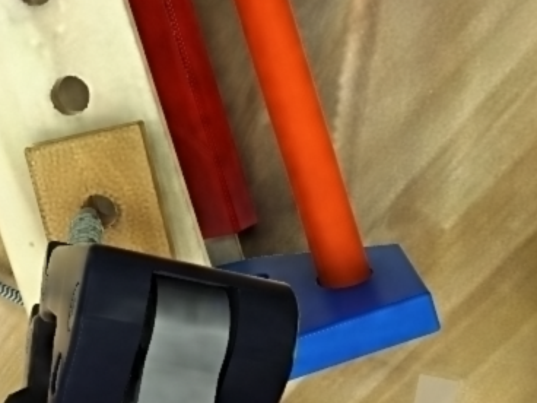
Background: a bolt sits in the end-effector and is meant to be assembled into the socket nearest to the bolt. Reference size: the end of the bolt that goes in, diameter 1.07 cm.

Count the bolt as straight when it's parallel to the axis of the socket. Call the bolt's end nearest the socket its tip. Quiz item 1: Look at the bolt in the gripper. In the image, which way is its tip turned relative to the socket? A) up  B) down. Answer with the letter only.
A
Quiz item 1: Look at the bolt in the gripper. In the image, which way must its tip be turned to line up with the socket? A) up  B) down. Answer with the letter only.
B
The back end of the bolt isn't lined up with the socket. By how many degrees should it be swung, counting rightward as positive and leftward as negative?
-9°
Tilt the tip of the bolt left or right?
Right
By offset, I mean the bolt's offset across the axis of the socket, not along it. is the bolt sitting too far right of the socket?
no
